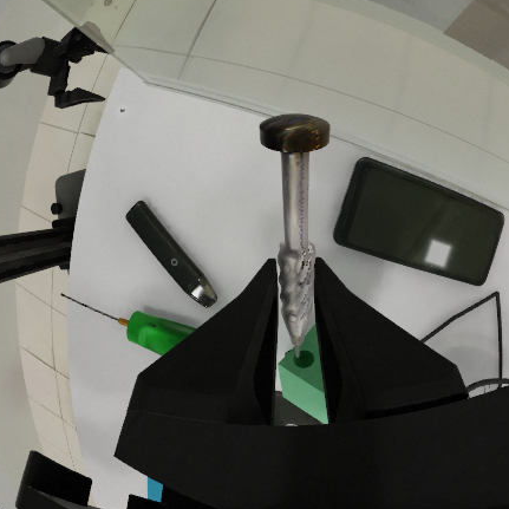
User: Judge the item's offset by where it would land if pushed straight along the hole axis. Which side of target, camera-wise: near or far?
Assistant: Near.
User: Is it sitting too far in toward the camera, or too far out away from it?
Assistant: Too far in toward the camera
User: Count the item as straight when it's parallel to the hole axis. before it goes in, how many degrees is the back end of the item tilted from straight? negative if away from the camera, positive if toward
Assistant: +4°
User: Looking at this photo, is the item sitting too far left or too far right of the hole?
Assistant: It's sitting too far left.
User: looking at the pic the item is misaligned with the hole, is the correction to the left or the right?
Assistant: to the right
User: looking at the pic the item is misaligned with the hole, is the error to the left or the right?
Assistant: to the left
